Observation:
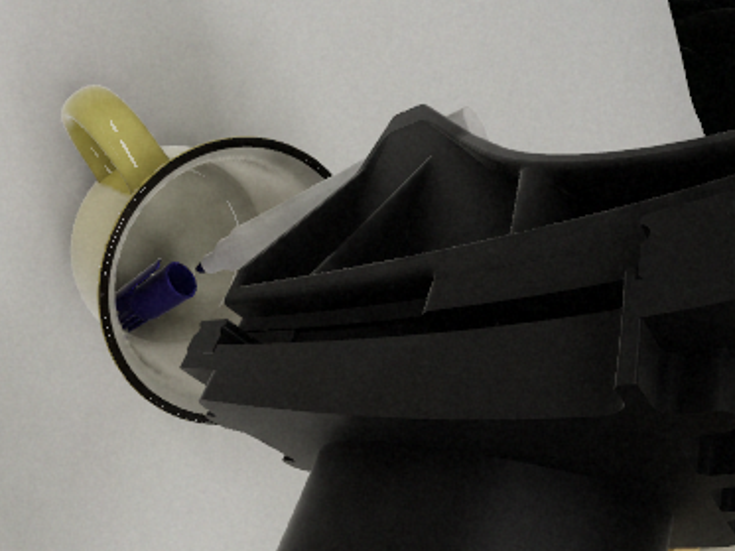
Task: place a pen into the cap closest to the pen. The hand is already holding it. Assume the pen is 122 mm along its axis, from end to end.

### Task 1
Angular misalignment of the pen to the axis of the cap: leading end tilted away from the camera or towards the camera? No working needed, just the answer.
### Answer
Away

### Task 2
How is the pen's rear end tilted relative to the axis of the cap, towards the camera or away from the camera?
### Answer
Towards

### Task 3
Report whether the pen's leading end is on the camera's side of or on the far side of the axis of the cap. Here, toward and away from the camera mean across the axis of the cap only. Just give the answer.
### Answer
Far side

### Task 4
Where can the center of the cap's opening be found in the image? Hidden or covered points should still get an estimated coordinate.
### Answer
(181, 279)

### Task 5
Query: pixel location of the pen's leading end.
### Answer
(196, 270)

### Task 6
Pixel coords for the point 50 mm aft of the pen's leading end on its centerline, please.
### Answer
(288, 225)

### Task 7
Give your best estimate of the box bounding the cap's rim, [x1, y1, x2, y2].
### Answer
[168, 264, 194, 295]

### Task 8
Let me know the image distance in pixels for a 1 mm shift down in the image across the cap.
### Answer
2.6

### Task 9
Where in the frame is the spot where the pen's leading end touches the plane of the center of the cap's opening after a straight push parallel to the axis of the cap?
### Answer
(188, 276)

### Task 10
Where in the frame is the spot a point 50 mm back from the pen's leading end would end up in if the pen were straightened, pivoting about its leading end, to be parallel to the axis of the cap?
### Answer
(291, 206)

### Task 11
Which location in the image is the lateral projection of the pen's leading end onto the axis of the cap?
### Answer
(190, 273)
